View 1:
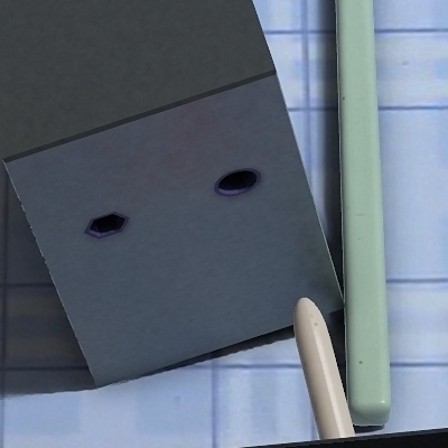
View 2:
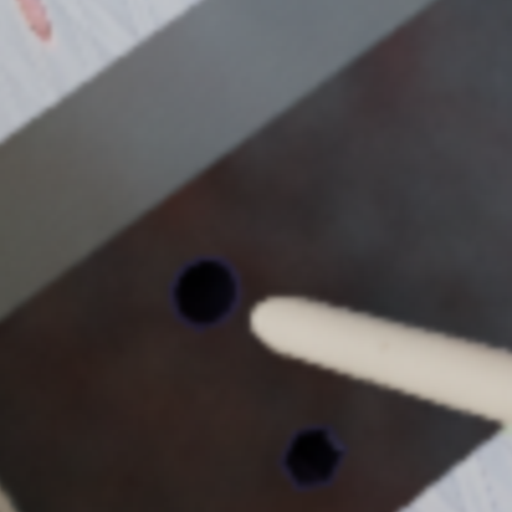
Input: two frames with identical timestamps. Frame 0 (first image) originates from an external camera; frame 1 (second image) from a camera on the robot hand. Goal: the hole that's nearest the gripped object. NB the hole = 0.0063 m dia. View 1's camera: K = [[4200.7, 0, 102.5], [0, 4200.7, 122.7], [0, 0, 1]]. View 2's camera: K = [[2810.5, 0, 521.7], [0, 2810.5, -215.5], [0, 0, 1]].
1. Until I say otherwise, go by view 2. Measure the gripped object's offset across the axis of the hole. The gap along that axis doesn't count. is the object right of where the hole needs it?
no
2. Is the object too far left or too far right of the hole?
left
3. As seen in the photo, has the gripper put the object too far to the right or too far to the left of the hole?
It has put it too far to the left.
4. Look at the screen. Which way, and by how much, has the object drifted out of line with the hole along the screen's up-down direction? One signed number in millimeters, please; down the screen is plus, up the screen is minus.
-3.1 mm
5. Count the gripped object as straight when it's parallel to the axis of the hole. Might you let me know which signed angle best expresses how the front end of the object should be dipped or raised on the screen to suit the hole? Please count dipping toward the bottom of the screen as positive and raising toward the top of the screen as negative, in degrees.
-3°
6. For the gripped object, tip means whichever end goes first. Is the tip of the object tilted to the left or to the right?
The tip is tilted to the left.
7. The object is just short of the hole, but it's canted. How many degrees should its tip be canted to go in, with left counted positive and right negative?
-12°
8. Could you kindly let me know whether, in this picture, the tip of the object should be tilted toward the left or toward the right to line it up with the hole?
The tip should be tilted toward the right.
